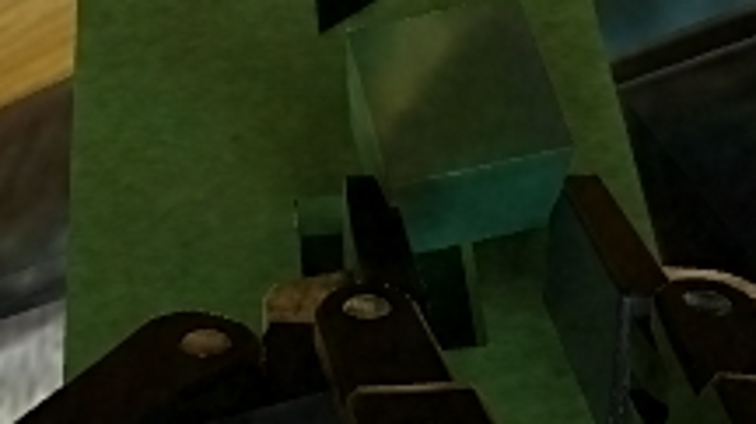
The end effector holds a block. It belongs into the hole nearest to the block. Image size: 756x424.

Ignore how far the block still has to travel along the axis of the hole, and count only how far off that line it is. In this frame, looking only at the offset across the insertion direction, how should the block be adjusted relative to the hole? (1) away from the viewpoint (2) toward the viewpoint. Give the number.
2
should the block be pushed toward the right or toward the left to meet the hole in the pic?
toward the left
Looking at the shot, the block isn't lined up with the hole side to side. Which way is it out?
Right
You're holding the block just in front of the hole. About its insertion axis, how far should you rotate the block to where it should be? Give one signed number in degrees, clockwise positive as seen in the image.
+8°
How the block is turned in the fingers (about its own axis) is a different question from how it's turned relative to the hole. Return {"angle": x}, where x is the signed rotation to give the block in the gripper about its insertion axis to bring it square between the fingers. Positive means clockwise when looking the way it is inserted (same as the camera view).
{"angle": 11}
